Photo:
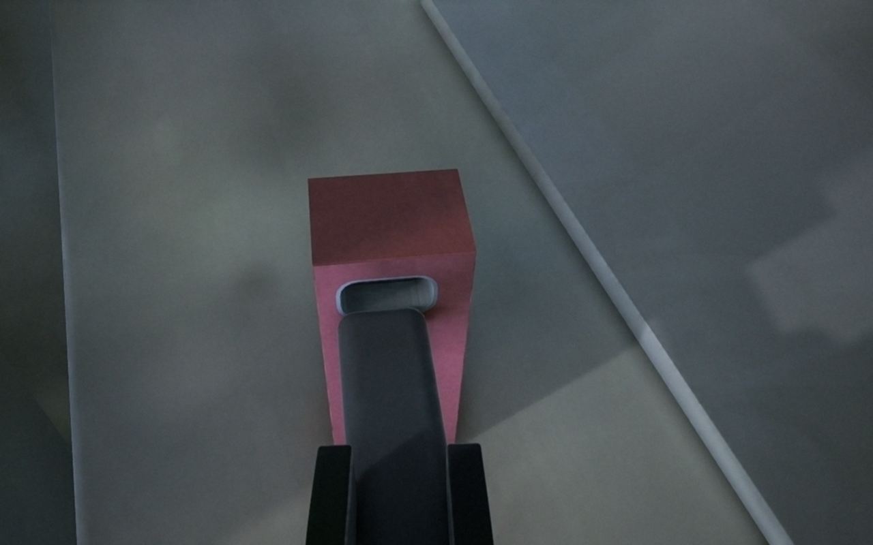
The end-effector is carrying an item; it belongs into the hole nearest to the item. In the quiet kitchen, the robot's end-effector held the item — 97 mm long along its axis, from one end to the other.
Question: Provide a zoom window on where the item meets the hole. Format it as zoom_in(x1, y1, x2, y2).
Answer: zoom_in(190, 105, 630, 545)
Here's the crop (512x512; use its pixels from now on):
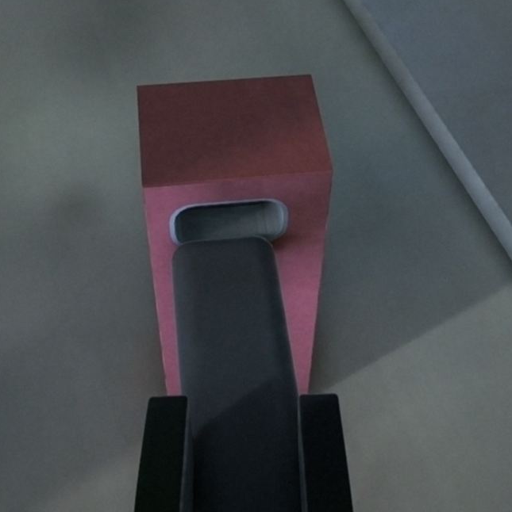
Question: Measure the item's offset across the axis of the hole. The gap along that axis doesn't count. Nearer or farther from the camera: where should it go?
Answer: nearer
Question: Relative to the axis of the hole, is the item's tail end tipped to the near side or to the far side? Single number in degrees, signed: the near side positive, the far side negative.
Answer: 1
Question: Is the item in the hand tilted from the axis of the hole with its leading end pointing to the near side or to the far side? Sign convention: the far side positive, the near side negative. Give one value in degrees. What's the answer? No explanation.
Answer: 1
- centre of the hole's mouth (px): (229,224)
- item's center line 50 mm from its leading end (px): (245,445)
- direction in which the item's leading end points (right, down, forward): [-0.14, -0.75, 0.65]
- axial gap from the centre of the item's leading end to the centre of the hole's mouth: 1 mm
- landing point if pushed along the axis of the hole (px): (221,243)
